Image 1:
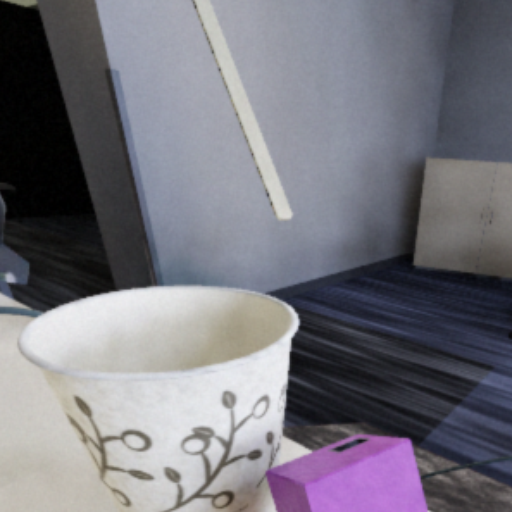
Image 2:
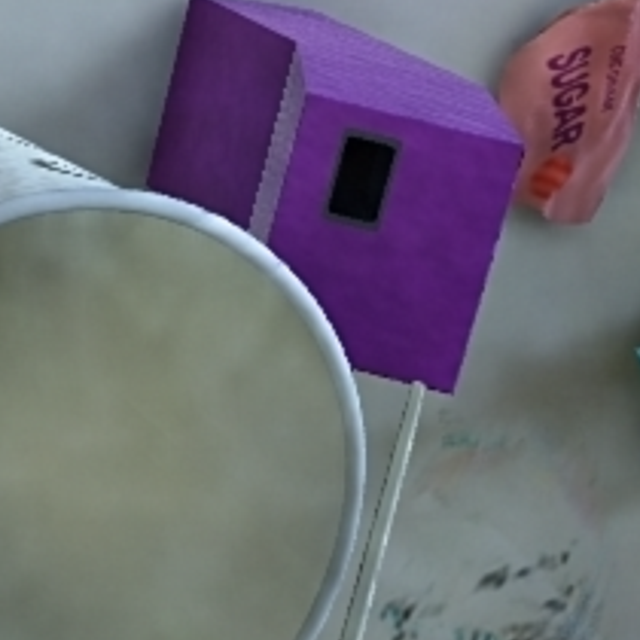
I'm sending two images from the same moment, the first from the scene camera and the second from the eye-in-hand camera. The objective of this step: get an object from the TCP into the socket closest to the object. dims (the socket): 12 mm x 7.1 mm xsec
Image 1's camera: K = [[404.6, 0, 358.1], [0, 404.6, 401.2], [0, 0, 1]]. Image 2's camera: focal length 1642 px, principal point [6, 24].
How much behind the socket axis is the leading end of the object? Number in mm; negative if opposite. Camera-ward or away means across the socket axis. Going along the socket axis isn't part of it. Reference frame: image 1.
-0.5

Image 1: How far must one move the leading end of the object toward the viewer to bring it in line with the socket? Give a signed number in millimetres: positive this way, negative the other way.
-0.5

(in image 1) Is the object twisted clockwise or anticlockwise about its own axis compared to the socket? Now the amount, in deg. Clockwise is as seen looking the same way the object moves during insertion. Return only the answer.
4° anticlockwise

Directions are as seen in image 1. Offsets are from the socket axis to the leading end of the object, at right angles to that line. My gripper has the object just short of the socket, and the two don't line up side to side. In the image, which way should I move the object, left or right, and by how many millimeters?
Right, 1.5 mm

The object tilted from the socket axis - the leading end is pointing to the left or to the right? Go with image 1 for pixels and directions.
right

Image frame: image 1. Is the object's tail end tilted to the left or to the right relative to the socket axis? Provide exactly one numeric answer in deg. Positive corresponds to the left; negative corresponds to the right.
+6

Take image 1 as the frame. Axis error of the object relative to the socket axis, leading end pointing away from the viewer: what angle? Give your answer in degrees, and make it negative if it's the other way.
-10

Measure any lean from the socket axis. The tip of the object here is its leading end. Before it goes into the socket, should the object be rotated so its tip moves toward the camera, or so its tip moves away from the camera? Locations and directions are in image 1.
It should be rotated so its tip moves away from the camera.
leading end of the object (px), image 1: [285, 219]
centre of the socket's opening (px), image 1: [349, 444]
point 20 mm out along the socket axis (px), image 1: [335, 390]
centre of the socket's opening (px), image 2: [361, 179]
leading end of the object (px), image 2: [414, 404]
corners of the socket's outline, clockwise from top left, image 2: [347, 135], [396, 147], [375, 224], [327, 212]
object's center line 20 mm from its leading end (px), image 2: [392, 485]
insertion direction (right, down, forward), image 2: [0.14, -0.17, 0.98]
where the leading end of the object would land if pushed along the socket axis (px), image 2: [356, 189]
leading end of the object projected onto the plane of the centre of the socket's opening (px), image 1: [345, 446]

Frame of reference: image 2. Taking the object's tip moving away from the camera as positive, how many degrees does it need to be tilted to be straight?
-5°
